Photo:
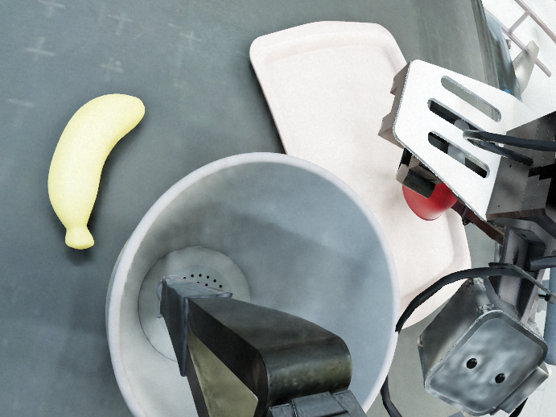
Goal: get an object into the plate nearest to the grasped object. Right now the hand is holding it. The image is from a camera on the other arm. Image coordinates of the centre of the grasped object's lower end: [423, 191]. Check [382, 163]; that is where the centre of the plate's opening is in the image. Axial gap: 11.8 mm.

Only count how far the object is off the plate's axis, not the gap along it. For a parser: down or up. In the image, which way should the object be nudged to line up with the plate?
up

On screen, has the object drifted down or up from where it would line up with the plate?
Down

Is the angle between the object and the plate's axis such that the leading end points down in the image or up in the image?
down

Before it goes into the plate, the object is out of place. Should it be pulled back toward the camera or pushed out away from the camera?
Pulled back

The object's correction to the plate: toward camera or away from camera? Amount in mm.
Toward camera, 22 mm.

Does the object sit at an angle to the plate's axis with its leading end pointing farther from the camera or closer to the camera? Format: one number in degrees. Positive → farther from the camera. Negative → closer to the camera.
11

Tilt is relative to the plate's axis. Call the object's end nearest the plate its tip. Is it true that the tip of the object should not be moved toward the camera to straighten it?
No
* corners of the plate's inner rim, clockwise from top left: [252, 46], [388, 28], [471, 270], [347, 339]
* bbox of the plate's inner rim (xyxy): [252, 28, 471, 339]
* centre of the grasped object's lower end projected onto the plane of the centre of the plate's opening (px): [413, 194]
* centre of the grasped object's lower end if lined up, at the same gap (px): [392, 159]
